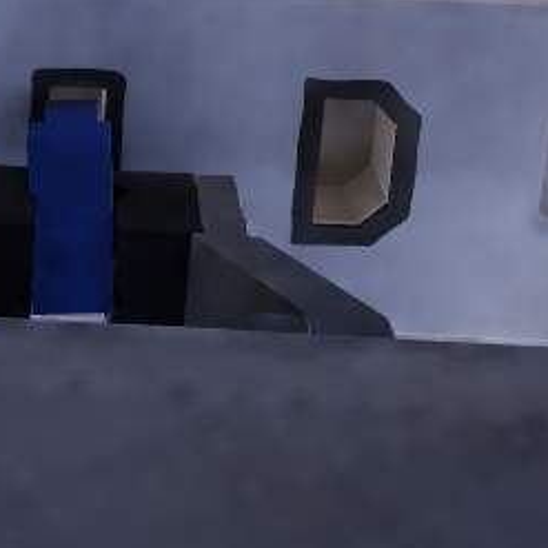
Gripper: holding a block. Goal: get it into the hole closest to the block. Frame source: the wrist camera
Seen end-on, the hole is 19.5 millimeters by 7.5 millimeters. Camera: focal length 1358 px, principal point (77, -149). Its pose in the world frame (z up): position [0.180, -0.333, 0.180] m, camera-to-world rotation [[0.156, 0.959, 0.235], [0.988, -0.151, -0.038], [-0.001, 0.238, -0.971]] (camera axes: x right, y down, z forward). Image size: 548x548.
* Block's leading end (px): (73, 165)
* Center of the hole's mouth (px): (74, 155)
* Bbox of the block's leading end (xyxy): [45, 98, 100, 230]
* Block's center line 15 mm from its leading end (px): (72, 225)
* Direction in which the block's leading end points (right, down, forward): [0.00, -0.25, 0.97]
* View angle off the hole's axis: 26°
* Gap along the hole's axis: 4.3 mm
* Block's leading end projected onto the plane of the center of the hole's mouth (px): (73, 150)
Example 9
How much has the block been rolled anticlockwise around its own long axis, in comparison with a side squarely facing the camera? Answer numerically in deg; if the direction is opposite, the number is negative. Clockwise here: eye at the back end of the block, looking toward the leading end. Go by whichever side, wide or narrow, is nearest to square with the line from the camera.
2
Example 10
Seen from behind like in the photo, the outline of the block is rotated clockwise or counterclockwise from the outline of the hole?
counterclockwise
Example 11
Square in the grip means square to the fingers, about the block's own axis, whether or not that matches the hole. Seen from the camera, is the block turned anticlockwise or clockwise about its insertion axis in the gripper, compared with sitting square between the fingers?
Anticlockwise
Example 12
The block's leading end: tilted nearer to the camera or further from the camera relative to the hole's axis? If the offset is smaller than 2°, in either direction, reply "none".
none
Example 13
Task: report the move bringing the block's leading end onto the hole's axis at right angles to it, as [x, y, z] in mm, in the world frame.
[0.7, 0.0, 0.0]
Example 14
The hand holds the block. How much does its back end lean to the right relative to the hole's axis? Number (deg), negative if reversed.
0
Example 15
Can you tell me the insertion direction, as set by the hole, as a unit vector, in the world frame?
[0.00, 0.00, -1.00]
